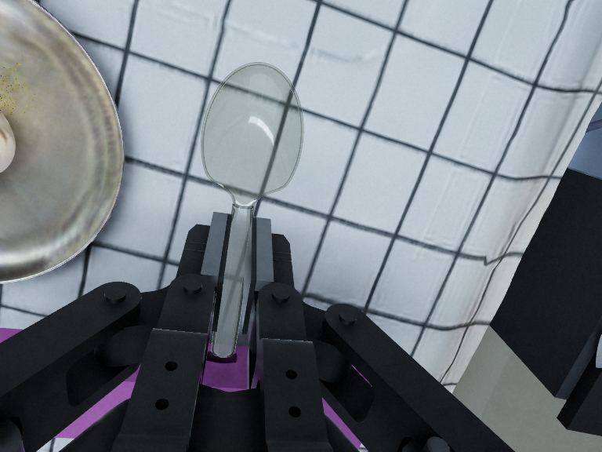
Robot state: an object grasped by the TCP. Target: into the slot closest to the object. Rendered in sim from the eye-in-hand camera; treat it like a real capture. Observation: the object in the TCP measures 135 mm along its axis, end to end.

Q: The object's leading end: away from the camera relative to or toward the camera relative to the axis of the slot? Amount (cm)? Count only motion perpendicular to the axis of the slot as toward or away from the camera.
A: 0.22 cm toward
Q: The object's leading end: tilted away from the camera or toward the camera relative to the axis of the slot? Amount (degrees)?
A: 1° away
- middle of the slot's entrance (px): [221, 357]
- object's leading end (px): [222, 357]
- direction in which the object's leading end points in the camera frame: [-0.18, 0.78, 0.60]
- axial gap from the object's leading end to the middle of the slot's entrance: 0.34 cm
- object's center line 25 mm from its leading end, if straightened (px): [227, 320]
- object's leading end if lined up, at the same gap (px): [222, 353]
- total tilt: 1°
